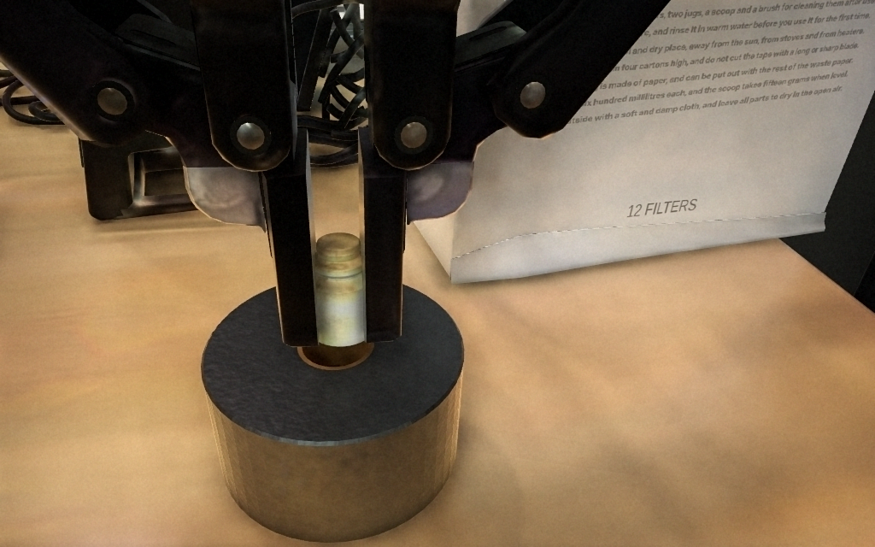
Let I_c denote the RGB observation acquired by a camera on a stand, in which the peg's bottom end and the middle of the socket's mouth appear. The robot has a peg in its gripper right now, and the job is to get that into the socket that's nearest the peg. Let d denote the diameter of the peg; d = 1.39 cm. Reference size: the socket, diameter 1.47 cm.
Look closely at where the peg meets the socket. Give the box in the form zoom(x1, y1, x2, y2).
zoom(230, 180, 440, 390)
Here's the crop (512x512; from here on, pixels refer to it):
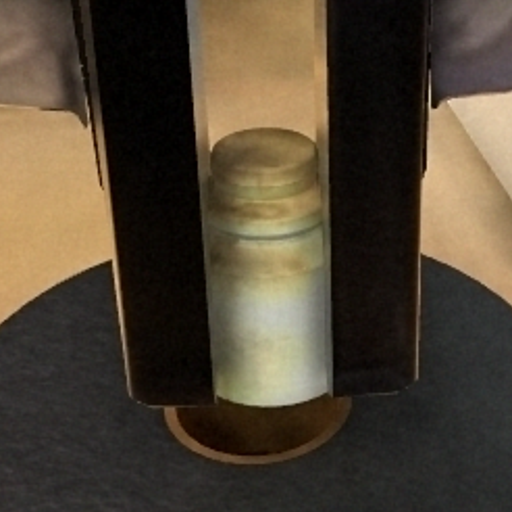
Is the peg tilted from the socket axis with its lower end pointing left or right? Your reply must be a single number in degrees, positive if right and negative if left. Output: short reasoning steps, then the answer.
Lower end at (274, 366)
20 mm back along its center line: (264, 155)
If it were straight, that would be at (263, 168)
The difference has a component of 1.7 px right
At about 12.65 px/mm, that's 1.7 / 12.65 = 0.1 mm
Its back end leans asin(0.1 / 20) = 0° that way
So: 0
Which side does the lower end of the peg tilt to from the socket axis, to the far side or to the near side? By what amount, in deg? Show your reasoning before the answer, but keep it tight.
If it were straight, the peg would be seen about 51° from end-on
It's seen about 58° from end-on
Its back end leans 58 - 51 = 7° to the far side, so its lower end points to the near side
So: Near side, 7°
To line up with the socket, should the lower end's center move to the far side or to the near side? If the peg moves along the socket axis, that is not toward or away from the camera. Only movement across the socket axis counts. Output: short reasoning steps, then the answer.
Lower end at (274, 366), socket at (258, 401)
Gap along the axis ≈ 6.7 mm
Pushed straight in, it lands at (277, 426)
Its miss has a component of 26.7 px to the near side
Scale that way ≈ 7.27 px/mm
Offset = 26.7 / 7.27 = 3.7 mm
So: Far side
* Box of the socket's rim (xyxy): [175, 350, 340, 456]
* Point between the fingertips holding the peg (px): (272, 334)
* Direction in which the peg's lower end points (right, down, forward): [-0.03, 0.89, 0.46]
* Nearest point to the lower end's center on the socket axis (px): (254, 341)
